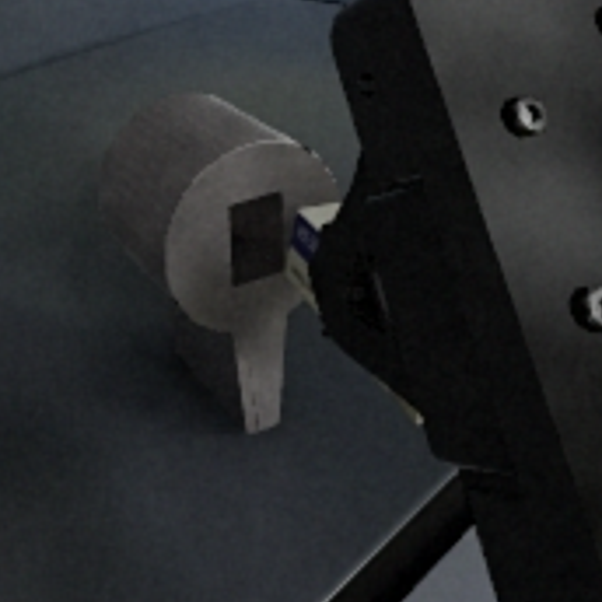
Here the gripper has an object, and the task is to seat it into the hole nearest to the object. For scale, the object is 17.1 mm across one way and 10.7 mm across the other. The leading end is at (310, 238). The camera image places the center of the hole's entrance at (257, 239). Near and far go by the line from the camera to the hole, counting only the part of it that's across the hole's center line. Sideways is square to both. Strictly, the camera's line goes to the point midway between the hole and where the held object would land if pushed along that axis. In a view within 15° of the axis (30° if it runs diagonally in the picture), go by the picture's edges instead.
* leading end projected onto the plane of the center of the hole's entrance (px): (298, 230)
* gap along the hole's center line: 4.2 mm
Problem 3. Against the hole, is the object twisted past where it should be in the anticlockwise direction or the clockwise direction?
clockwise
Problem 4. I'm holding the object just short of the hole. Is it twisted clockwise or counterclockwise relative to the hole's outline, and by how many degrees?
Clockwise, 6 degrees.
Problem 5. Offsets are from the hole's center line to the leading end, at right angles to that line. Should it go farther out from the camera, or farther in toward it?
Farther in toward the camera, 8.0 mm.
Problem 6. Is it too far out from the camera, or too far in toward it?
Too far out from the camera, 8.0 mm.
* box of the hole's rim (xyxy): [228, 189, 284, 288]
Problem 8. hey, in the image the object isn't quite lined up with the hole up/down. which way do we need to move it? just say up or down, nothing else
down
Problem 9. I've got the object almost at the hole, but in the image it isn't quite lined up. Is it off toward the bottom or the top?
top
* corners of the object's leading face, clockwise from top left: (295, 208), (339, 201), (325, 267), (283, 276)
